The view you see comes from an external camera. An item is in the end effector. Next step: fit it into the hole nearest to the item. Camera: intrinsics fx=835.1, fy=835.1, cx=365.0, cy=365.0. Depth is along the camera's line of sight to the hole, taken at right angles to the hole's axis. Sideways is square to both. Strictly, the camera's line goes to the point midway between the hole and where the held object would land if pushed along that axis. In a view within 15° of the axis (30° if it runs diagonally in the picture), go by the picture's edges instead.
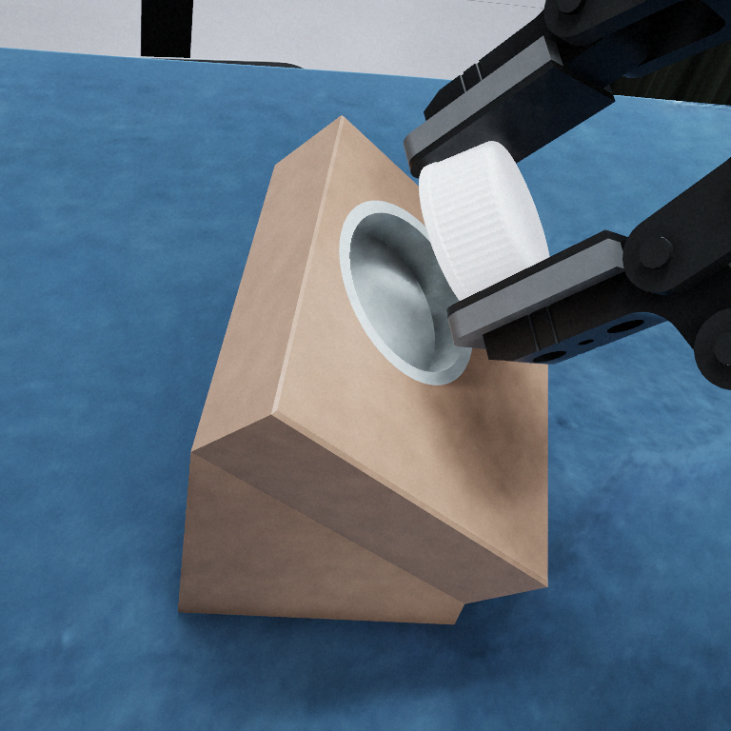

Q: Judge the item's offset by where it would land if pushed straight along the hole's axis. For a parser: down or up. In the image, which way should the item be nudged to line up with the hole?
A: down

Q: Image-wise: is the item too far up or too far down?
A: Too far up

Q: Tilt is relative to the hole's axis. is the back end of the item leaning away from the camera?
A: yes

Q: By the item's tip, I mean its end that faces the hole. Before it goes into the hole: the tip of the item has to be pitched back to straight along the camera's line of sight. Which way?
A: Away from the lens
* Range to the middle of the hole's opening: 18.1 cm

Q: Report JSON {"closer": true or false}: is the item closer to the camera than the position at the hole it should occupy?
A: {"closer": true}

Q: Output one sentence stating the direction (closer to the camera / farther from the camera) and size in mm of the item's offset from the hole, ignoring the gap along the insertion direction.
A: The item is 1.5 mm closer to the camera.

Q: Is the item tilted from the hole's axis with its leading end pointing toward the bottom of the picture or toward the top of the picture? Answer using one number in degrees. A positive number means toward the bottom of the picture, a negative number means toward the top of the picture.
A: -7.0

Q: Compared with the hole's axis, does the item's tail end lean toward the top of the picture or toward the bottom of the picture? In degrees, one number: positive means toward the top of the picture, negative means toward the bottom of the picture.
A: -7.0
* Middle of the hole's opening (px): [410, 291]
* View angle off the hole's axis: 57.1°
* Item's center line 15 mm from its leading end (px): [524, 213]
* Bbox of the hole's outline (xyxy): [349, 212, 464, 372]
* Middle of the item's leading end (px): [454, 241]
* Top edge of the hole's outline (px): [370, 214]
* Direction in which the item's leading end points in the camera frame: [-0.86, 0.29, 0.41]
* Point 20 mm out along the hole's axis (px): [485, 252]
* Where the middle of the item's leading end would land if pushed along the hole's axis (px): [397, 272]
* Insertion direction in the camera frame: [-0.71, 0.34, 0.62]
